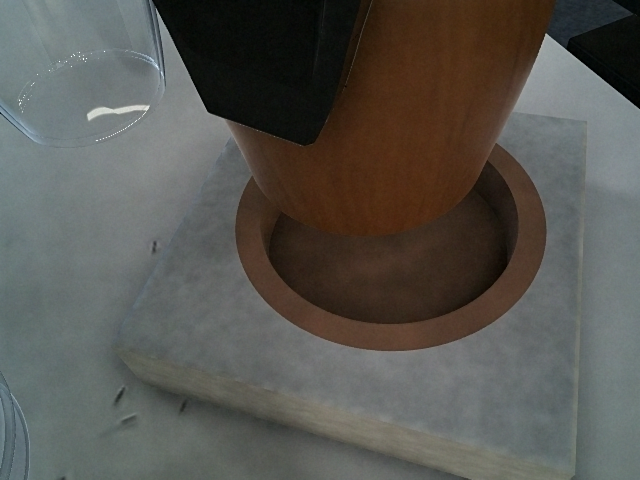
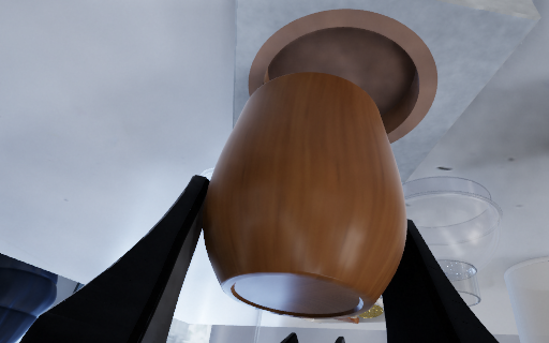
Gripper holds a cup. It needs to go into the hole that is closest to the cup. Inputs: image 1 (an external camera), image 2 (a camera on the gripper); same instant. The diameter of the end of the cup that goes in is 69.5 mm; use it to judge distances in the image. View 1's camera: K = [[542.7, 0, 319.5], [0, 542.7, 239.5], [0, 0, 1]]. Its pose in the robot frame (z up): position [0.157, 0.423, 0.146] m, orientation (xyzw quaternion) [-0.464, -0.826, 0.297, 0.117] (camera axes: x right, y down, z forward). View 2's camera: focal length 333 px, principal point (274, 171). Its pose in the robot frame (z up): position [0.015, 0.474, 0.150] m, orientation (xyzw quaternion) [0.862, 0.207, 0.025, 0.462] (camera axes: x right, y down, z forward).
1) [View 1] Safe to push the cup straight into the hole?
No. Move the cup 6.0 mm right and 12.3 mm towards the camera. Then slide it straight in.
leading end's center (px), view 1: (364, 143)
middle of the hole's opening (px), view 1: (386, 210)
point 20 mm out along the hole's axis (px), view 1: (387, 160)
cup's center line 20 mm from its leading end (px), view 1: (364, 86)
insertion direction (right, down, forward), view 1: [0.08, 0.60, 0.80]
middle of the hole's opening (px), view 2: (337, 97)
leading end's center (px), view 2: (309, 127)
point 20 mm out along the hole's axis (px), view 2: (335, 128)
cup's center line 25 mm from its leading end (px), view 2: (306, 169)
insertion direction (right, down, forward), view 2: [0.15, -0.81, 0.57]
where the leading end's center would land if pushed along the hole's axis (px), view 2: (312, 106)
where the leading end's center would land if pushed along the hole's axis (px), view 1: (365, 179)
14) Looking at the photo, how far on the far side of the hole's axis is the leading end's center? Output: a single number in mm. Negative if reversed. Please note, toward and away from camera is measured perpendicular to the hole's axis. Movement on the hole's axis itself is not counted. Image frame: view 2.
6.7
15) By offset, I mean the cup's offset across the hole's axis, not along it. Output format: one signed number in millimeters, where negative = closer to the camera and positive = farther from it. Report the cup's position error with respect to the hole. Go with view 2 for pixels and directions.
6.7
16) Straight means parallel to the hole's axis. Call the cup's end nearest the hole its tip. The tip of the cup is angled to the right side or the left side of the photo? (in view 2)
It is angled to the left side.
